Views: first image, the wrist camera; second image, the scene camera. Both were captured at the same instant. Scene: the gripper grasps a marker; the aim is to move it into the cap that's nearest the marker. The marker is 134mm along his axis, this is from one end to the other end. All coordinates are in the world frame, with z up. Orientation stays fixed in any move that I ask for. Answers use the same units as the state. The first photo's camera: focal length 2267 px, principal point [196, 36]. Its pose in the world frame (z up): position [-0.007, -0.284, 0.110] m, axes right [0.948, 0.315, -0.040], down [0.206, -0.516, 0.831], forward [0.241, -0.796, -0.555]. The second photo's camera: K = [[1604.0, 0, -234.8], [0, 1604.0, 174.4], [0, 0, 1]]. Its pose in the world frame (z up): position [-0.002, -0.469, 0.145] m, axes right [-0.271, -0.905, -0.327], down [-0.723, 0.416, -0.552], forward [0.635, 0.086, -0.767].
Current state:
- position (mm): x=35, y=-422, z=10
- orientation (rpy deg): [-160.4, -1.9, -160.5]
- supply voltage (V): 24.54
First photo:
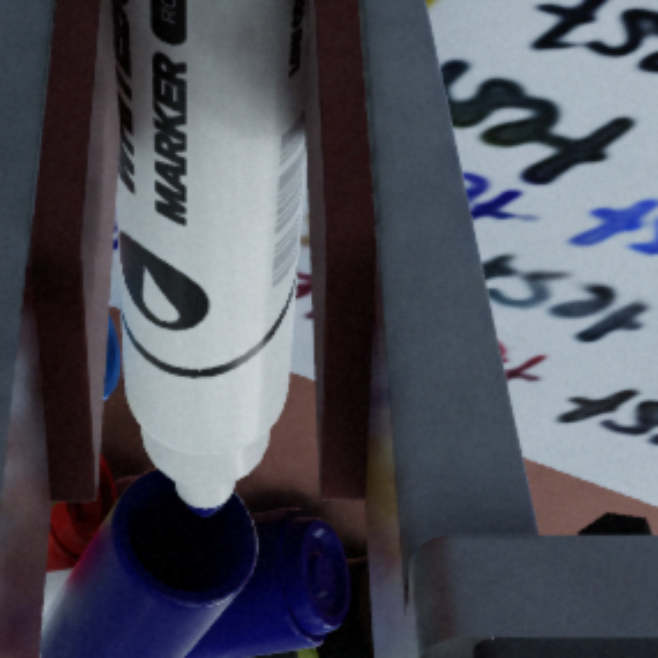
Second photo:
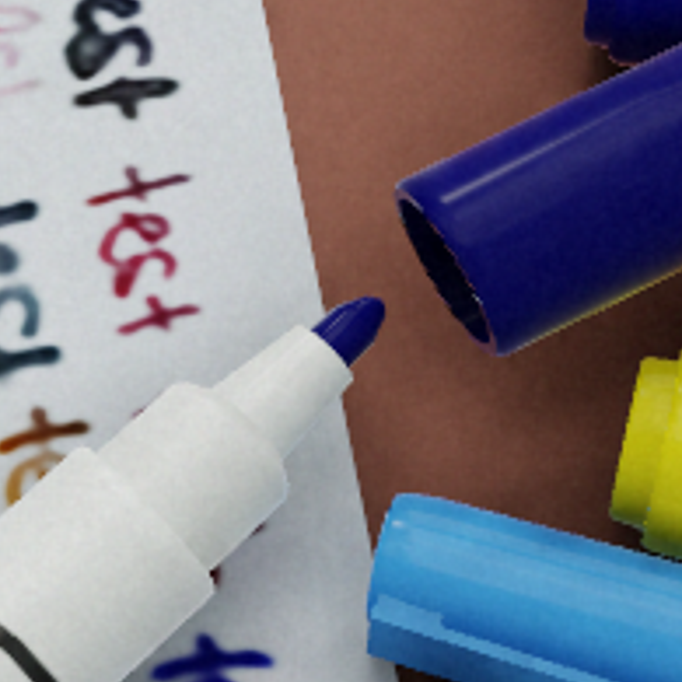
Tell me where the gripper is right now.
x=35, y=-422, z=10
